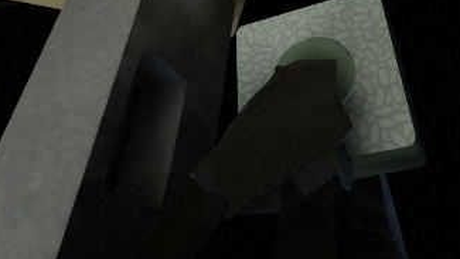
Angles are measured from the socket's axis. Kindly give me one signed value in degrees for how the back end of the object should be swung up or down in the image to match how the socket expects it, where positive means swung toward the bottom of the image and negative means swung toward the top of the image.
+5°
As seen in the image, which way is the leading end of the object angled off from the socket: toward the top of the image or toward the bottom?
bottom
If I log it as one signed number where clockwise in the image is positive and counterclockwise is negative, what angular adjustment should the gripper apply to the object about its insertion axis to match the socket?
7°
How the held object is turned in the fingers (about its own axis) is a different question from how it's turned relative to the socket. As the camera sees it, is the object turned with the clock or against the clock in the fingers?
against
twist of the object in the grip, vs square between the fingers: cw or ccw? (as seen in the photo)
ccw
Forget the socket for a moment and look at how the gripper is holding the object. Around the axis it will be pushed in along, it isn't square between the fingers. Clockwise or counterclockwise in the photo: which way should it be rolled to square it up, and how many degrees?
clockwise, 2 degrees
